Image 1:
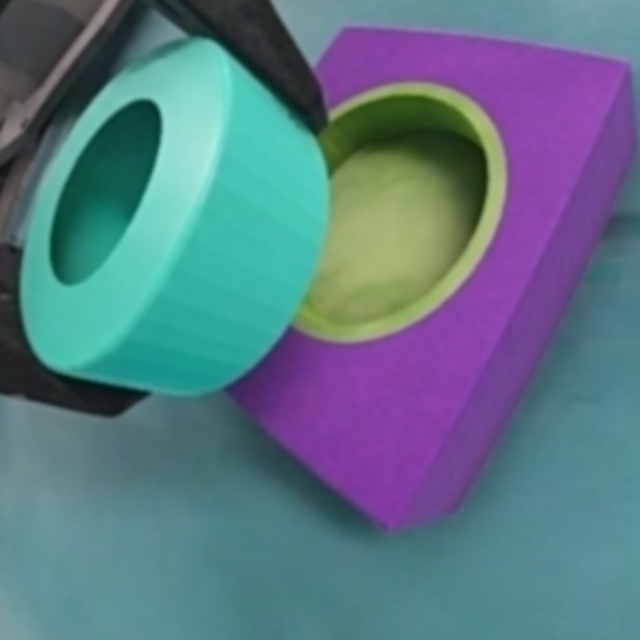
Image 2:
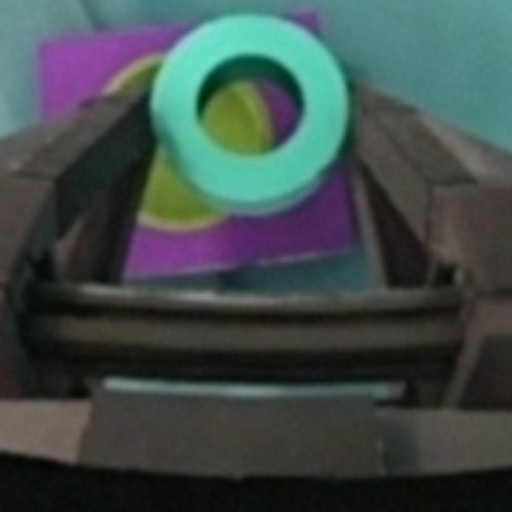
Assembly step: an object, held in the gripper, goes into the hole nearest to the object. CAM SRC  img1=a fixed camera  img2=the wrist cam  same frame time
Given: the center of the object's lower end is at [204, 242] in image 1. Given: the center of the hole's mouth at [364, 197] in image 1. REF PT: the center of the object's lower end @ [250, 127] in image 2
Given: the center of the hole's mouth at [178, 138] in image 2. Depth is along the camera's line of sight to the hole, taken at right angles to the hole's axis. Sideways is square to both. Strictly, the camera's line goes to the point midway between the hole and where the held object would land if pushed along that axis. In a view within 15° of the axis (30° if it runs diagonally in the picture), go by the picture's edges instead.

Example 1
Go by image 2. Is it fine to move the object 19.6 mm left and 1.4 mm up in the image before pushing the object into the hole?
No. Tilt the object's back end 4 deg down in the image, pivoting on its leading end. Then make that move, and slide it straight in.
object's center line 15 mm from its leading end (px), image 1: [122, 200]
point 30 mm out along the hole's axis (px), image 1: [246, 94]
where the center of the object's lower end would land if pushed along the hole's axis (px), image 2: [251, 144]
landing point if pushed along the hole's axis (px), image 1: [294, 288]
